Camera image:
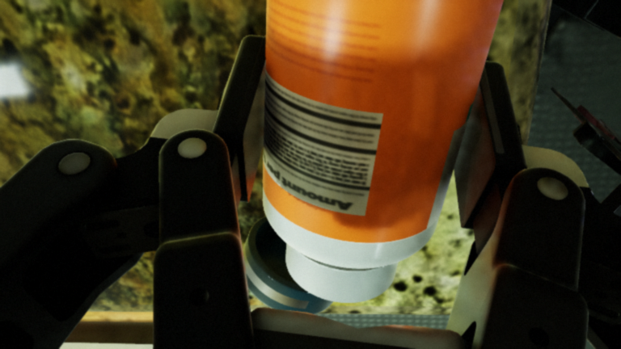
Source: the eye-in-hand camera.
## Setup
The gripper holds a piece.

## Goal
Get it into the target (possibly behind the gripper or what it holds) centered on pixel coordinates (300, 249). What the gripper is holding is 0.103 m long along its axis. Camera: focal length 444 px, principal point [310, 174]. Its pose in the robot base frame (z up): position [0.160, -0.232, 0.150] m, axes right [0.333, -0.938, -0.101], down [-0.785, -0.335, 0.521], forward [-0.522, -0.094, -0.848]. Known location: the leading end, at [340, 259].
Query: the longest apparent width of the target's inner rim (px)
95
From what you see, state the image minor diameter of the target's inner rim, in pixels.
62
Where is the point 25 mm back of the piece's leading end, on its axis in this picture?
[350, 195]
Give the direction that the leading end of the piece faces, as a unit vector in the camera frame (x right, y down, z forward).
[-0.08, 0.84, 0.54]
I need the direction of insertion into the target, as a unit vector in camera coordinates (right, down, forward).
[-0.35, 0.78, 0.52]
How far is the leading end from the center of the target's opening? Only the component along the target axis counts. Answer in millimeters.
18.2 mm
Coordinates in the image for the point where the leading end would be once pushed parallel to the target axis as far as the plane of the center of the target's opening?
[319, 296]
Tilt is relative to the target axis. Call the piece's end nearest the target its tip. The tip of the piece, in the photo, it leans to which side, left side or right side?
right
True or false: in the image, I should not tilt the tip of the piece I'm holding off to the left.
False
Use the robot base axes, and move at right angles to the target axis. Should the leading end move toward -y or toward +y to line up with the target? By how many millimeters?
9.3 mm +y
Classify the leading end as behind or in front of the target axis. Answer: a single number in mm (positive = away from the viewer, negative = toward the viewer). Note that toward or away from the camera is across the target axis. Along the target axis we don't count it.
-16.7
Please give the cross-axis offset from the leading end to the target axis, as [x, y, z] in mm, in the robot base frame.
[0.2, 9.3, -19.4]
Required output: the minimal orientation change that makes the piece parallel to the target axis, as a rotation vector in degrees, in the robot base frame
[0, 1, -16]
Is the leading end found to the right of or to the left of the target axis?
right
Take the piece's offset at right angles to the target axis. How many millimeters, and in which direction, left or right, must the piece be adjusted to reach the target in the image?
13.6 mm, left
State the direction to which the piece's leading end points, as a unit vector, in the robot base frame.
[-0.97, -0.26, -0.01]
